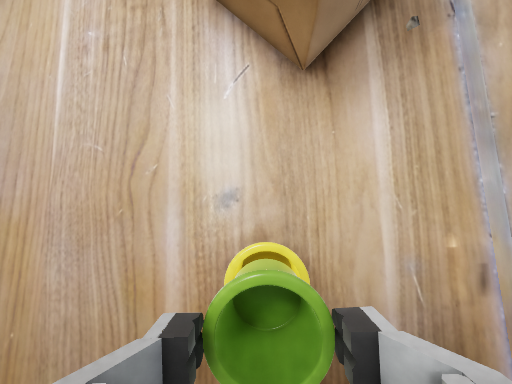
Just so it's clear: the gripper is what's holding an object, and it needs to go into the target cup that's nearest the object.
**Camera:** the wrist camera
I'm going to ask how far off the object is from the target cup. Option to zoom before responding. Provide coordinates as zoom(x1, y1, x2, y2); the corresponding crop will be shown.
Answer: zoom(190, 190, 350, 350)
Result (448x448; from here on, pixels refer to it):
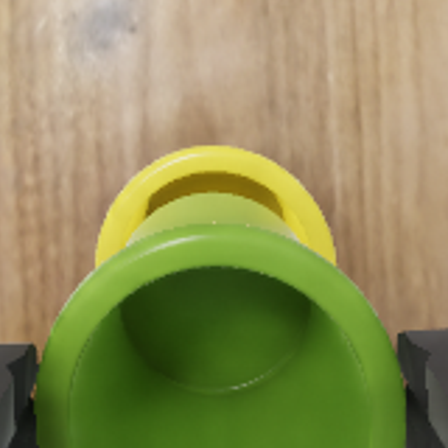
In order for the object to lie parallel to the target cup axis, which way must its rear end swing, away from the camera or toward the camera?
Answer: Toward
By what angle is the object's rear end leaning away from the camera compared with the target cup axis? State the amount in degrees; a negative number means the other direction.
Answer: 5
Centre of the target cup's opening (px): (214, 272)
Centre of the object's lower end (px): (214, 291)
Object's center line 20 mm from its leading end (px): (216, 350)
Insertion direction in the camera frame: [0.05, 0.10, 0.99]
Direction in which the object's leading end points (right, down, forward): [0.03, 0.01, 1.00]
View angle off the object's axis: 25°
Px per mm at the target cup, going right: 4.4
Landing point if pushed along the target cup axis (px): (213, 262)
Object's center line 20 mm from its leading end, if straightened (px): (214, 338)
